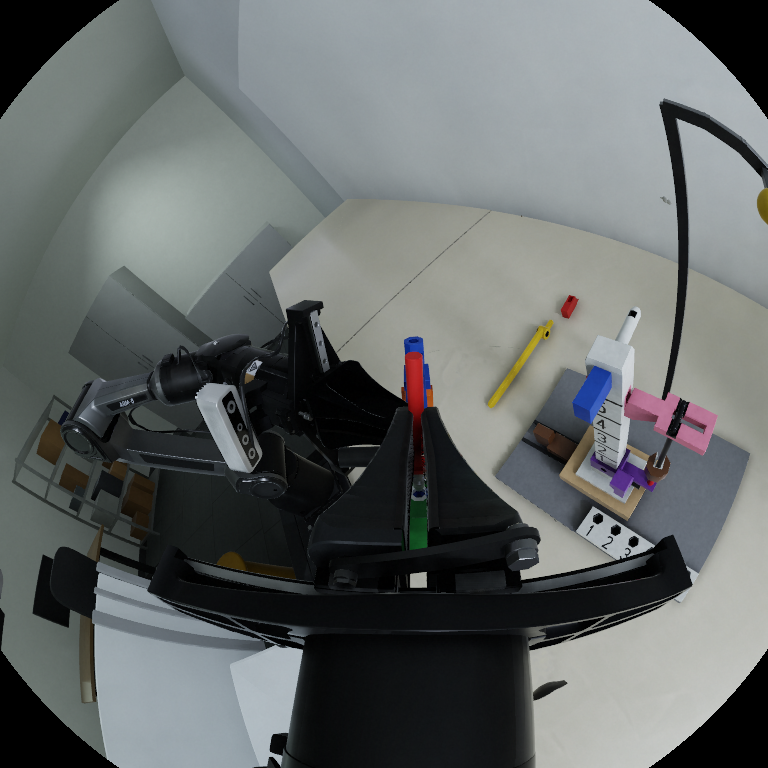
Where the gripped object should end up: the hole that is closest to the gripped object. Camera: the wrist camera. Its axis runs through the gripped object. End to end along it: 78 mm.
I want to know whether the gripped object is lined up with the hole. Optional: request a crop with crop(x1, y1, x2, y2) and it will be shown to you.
crop(380, 420, 480, 520)
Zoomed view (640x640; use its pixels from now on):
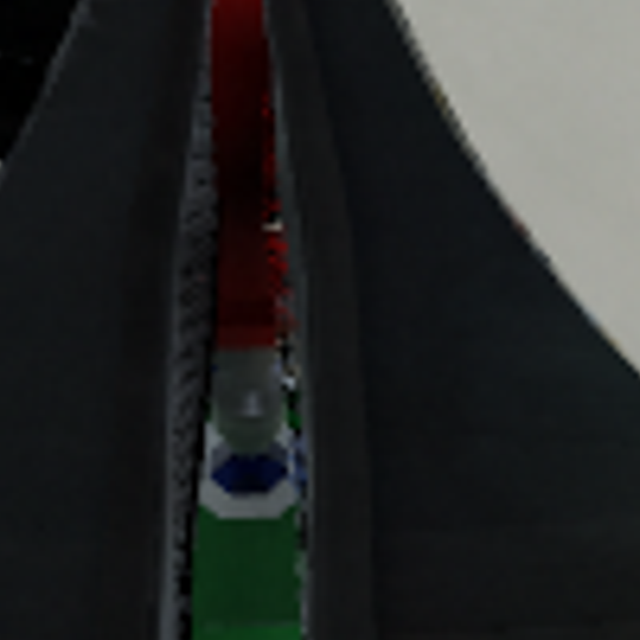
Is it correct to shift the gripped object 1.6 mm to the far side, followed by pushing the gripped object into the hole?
Yes. It's already straight, so go ahead.
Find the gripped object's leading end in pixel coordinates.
[249, 442]
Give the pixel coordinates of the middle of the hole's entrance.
[248, 464]
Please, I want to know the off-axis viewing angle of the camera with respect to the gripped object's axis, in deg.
37
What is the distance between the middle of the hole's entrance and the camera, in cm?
17.4 cm
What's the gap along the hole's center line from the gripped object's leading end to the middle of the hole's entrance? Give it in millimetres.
5.2 mm
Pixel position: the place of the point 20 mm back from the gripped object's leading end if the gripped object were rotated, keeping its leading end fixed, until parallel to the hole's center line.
[240, 283]
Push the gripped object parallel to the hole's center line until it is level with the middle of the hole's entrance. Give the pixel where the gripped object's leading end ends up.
[251, 479]
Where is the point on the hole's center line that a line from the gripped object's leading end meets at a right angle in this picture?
[246, 427]
